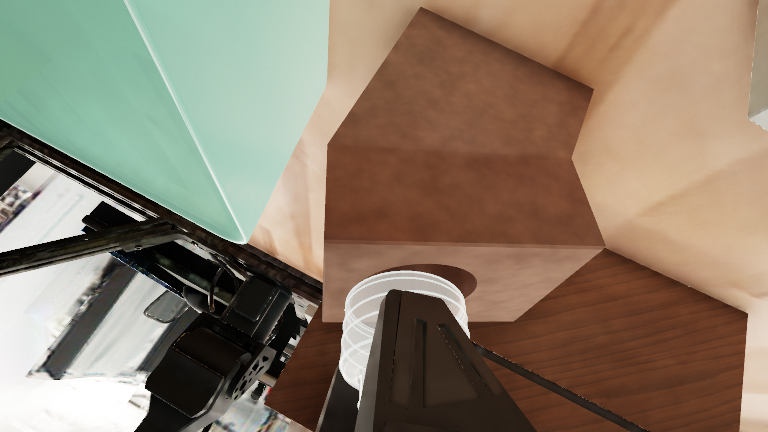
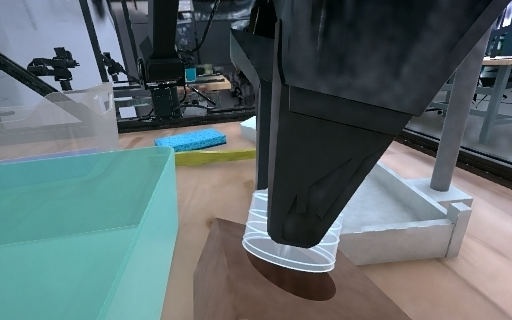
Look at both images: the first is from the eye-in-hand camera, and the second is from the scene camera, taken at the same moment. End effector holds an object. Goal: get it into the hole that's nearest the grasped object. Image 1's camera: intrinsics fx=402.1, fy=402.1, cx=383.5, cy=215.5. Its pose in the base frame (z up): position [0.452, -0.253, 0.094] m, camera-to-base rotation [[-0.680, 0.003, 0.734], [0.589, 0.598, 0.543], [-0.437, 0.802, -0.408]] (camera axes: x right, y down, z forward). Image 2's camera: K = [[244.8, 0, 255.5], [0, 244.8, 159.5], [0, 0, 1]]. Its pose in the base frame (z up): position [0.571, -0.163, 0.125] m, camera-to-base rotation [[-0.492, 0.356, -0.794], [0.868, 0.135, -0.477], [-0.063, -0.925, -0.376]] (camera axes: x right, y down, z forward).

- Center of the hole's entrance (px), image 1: (415, 290)
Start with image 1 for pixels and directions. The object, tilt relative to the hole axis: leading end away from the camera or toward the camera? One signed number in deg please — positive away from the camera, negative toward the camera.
+13
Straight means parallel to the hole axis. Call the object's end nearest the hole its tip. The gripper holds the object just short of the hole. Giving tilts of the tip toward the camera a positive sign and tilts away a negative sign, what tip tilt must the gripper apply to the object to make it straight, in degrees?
+13°
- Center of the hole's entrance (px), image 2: (290, 265)
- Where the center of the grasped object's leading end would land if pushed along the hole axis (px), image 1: (403, 290)
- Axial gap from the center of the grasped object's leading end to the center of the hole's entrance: 4 mm
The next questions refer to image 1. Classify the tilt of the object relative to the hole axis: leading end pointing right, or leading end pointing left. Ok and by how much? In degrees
Right, 3 degrees
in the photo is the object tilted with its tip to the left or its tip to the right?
right
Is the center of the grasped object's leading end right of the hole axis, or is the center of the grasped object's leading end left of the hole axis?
Left
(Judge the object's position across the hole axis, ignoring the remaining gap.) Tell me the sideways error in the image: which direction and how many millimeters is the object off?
Left, 3 mm
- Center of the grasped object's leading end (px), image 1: (404, 306)
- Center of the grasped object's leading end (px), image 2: (286, 252)
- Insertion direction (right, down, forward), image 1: [-0.05, -0.84, 0.54]
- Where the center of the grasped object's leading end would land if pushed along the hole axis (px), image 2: (282, 263)
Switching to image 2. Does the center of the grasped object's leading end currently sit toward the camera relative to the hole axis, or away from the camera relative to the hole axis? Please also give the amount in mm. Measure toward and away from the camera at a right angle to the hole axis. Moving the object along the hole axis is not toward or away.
Toward, 2 mm
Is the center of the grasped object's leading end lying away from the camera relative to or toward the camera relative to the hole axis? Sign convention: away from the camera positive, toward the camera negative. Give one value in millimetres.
-2
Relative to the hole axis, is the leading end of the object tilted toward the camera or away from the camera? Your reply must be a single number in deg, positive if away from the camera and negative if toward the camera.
-7
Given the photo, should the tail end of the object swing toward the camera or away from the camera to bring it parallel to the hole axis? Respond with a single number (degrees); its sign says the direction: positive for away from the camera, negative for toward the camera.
-7
